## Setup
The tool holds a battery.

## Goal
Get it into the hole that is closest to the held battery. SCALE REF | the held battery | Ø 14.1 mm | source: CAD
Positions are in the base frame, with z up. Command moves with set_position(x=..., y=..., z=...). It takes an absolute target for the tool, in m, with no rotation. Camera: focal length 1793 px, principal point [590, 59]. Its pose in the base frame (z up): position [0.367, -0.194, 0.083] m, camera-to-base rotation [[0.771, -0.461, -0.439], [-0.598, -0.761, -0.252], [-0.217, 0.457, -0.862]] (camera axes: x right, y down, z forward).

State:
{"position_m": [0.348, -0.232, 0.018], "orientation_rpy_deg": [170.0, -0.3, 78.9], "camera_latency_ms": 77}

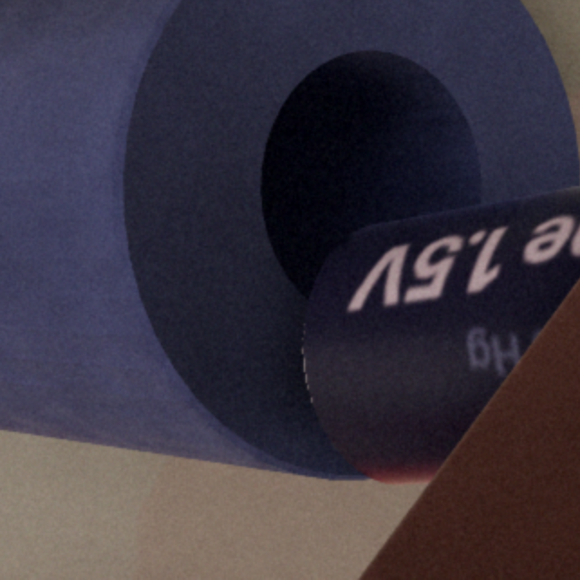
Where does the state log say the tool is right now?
[0.348, -0.232, 0.018]

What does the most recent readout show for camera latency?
77 ms

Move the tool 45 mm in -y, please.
set_position(x=0.348, y=-0.277, z=0.018)
